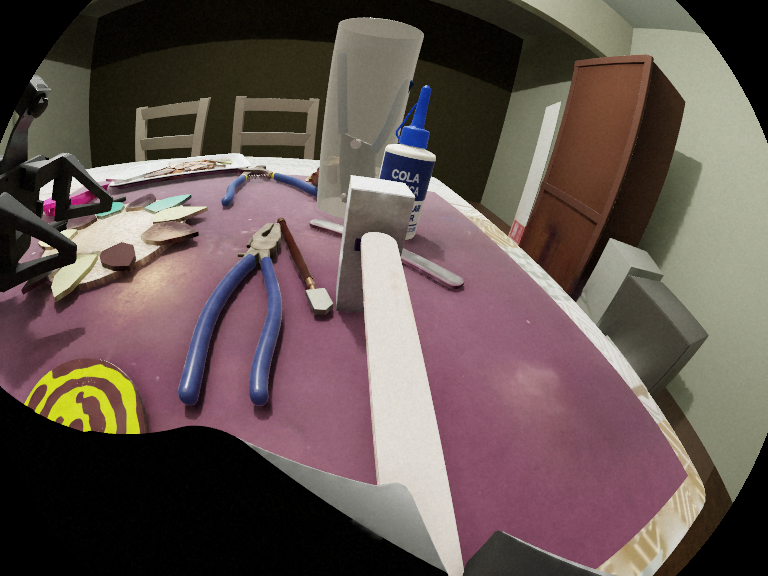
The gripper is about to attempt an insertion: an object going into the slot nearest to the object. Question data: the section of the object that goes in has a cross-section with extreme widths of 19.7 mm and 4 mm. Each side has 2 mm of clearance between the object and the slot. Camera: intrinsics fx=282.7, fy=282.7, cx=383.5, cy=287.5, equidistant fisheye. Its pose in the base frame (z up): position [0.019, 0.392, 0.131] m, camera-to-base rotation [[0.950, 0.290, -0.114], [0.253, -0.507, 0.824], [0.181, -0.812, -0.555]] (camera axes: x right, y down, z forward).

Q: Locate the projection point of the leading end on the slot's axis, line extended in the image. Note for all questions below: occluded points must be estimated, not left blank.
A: (376, 253)
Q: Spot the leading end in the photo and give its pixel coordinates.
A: (377, 235)
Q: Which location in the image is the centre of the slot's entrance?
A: (375, 246)
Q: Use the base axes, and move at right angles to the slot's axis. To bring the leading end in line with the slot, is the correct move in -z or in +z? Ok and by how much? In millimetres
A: 12.1 mm -z
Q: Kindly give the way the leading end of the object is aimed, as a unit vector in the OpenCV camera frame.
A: [-0.09, -0.66, 0.74]
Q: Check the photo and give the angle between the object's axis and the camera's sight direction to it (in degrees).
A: 31
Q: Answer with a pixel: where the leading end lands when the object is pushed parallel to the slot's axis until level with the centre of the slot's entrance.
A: (376, 228)
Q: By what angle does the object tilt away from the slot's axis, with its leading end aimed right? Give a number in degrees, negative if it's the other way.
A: +3
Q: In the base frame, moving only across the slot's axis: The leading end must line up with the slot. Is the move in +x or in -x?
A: +x
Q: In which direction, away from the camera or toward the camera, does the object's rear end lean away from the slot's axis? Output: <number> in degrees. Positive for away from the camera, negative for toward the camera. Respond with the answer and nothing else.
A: +6
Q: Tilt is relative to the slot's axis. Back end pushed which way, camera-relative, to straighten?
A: Toward the camera.
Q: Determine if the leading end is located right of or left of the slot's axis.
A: Right
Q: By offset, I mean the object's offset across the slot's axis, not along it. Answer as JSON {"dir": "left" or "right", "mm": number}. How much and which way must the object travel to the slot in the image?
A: {"dir": "left", "mm": 2.8}
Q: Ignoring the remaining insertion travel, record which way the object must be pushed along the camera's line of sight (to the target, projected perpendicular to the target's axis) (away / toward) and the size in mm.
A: Away, 11.8 mm
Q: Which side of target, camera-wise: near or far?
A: Near.
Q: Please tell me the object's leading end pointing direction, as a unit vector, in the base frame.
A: [-0.36, 0.93, 0.11]
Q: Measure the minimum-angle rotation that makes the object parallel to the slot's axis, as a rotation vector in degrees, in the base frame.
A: [-6, -2, 0]
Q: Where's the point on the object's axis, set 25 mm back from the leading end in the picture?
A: (381, 261)
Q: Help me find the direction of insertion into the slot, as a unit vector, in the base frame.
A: [-0.37, 0.93, 0.00]
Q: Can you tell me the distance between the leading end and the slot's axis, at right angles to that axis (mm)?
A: 12.2
